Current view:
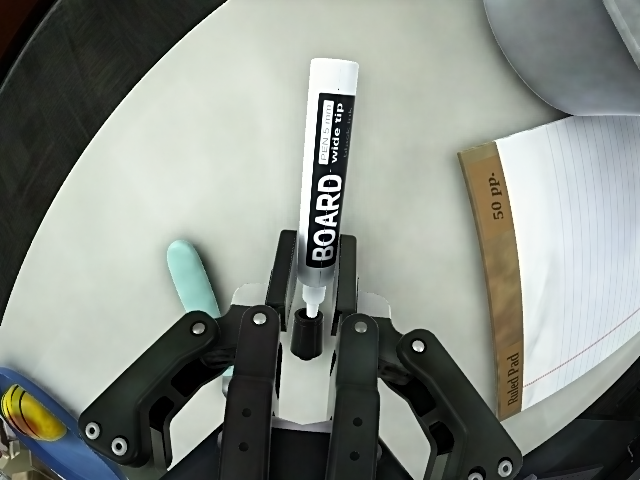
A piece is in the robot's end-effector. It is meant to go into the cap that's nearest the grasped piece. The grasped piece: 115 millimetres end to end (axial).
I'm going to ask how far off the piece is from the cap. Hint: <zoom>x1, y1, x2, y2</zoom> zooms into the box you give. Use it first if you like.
<zoom>260, 240, 370, 350</zoom>
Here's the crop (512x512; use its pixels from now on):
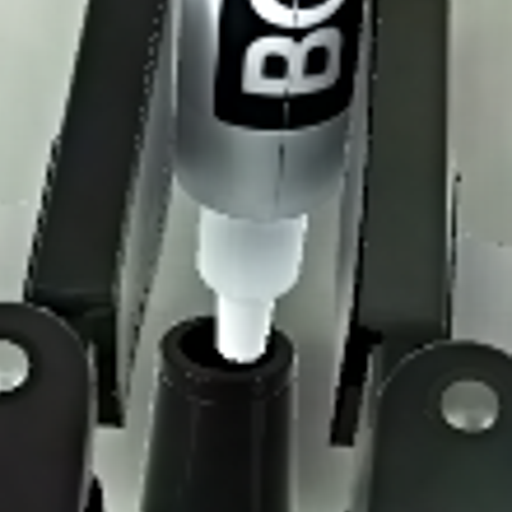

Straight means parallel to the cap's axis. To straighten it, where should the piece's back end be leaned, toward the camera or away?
It should be leaned away from the camera.

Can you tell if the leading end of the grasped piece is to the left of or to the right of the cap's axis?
right

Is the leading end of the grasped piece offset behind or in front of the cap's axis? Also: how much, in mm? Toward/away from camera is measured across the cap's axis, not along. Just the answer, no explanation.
in front, 5.9 mm

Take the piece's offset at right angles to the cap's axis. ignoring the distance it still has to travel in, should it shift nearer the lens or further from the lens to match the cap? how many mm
further from the lens, 5.9 mm

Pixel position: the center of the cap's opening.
(227, 345)

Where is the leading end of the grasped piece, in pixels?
(240, 351)

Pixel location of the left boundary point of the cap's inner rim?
(178, 342)

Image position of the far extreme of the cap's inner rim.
(229, 322)

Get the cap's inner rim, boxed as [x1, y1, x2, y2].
[178, 322, 275, 371]

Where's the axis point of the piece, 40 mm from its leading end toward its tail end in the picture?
(269, 31)

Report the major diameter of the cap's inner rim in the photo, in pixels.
97 px

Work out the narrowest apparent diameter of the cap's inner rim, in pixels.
48 px

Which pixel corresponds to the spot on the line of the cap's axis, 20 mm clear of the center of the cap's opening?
(239, 184)

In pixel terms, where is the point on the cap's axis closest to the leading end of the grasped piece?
(229, 324)

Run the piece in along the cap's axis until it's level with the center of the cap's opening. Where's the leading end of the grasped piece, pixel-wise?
(239, 373)
